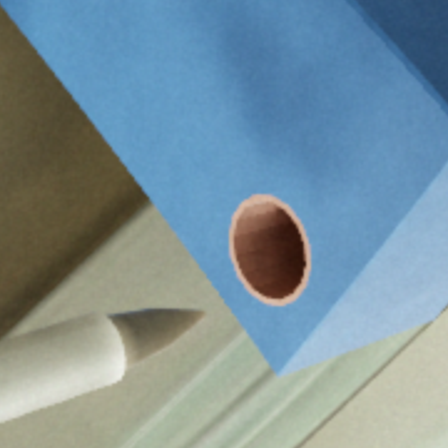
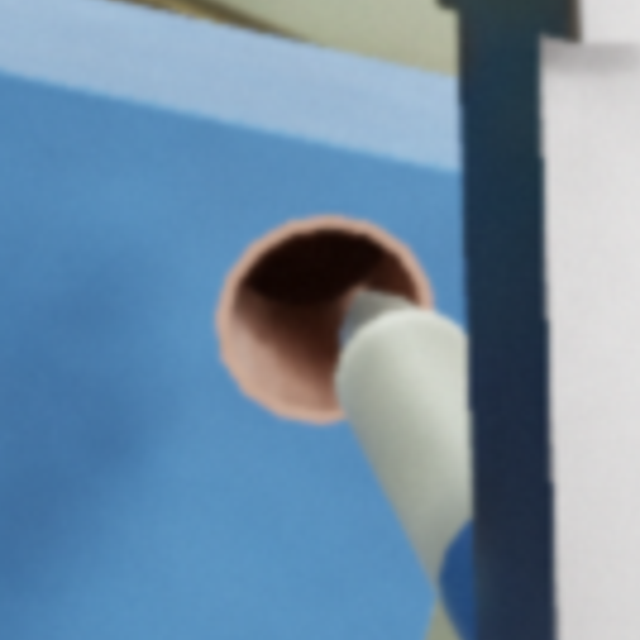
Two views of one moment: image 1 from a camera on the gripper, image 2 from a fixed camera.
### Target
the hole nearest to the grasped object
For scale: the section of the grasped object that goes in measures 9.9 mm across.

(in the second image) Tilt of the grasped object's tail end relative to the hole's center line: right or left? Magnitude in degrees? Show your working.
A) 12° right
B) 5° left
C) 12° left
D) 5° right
Leading end at [361, 298]
30 mm back along its center line: [445, 443]
If it were straight, that would be at [394, 416]
The difference has a component of 43.5 px right
At about 15.3 px/mm, that's 43.5 / 15.3 = 2.8 mm
Its tail end leans asin(2.8 / 30) = 5° that way, so its leading end points left
So: D
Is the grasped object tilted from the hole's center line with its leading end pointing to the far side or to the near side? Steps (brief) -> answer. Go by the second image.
If it were straight, the grasped object would be seen about 16° from end-on
It's seen about 22° from end-on
Its tail end leans 22 - 16 = 6° to the far side, so its leading end points to the near side
So: Near side
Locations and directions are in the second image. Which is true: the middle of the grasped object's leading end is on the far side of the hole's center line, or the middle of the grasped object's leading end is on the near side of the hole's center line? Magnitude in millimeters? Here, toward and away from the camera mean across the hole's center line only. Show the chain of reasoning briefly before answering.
The second image: leading end at [361, 298], hole at [326, 319]
The first image: leading end at [203, 313], hole at [268, 250]
Let g be the gap along the axis, d the offset away from the second image's camera, and s the offset to the right in the second image
s ≈ 3.0 mm
In the second image it looks -1.0 mm out along the axis: 0.27 g + 0.96 d - 0.02 s = -1.0
In the first image it looks 11.3 mm out along the axis: 0.71 g + 0.59 d + 0.39 s = 11.3
Solving: g = 19.7 mm, d = -6.5 mm
So: 6.5 mm to the near side
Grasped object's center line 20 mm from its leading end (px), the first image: [85, 353]
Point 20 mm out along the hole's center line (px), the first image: [173, 276]
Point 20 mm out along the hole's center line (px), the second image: [343, 391]
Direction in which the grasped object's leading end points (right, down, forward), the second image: [-0.34, -0.26, 0.90]
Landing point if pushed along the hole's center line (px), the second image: [344, 234]
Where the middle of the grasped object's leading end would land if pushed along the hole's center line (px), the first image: [296, 285]
